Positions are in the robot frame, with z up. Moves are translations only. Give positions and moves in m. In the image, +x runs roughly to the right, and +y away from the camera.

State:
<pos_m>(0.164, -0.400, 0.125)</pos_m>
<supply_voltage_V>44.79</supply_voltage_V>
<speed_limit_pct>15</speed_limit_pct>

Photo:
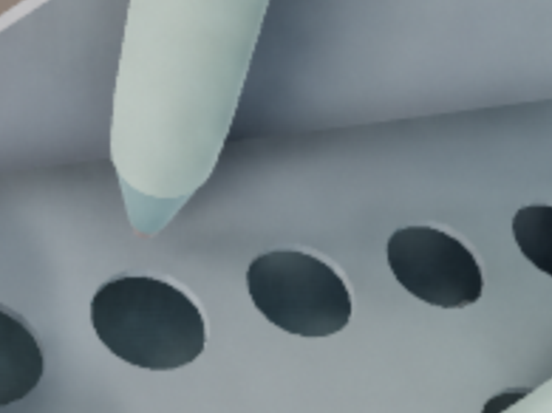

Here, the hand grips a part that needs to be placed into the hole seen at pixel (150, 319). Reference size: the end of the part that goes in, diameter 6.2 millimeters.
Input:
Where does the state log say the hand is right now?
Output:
(0.164, -0.400, 0.125)

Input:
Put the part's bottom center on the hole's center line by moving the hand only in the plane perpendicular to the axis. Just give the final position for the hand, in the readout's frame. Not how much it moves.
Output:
(0.167, -0.408, 0.125)

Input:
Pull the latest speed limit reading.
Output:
15%
